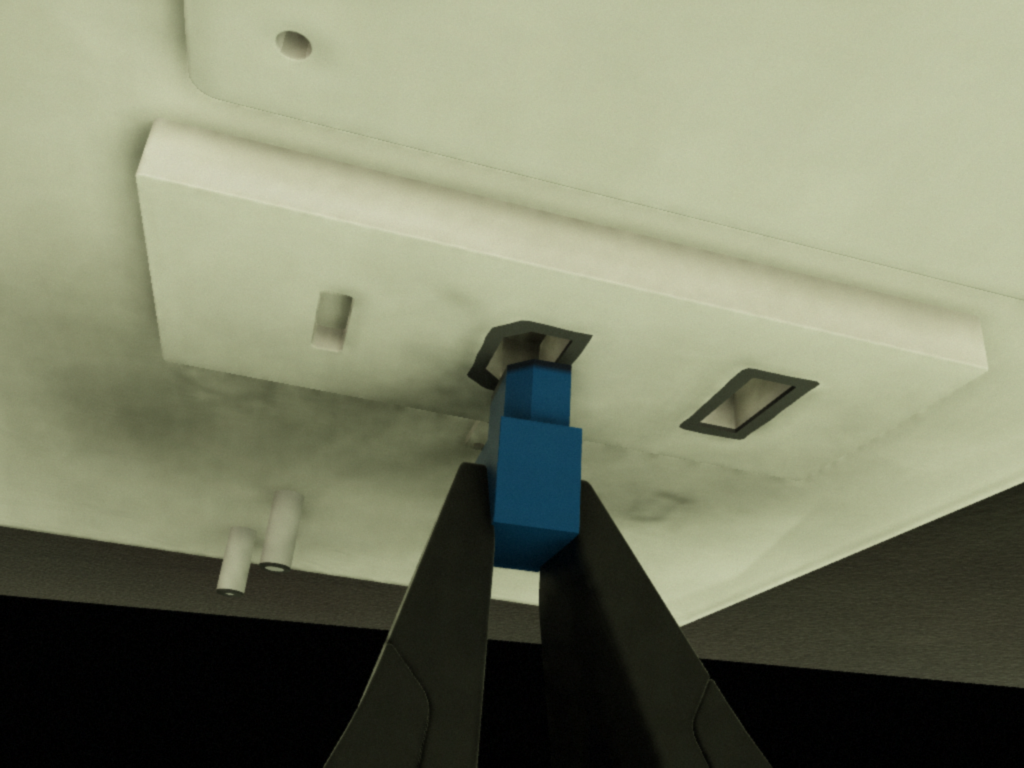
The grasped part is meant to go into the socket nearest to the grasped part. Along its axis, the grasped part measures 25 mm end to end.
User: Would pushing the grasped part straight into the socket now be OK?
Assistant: Not yet. Shift the grasped part 0.9 mm left and 1.9 mm to the near side. Then push it straight in.
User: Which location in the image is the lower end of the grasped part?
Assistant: [527, 386]
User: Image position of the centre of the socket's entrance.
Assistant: [523, 361]
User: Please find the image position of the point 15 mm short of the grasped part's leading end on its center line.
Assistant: [521, 478]
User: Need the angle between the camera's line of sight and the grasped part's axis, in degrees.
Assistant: 63
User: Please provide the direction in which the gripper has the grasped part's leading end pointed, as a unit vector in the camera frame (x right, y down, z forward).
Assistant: [0.06, -0.89, 0.45]
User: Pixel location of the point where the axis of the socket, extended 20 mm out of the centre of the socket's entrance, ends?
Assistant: [513, 485]
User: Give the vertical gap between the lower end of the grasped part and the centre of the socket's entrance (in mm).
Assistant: 3.1
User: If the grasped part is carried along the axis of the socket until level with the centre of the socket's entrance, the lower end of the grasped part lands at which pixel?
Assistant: [528, 367]
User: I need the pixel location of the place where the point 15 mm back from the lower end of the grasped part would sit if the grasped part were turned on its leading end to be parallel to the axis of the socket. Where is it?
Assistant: [519, 478]
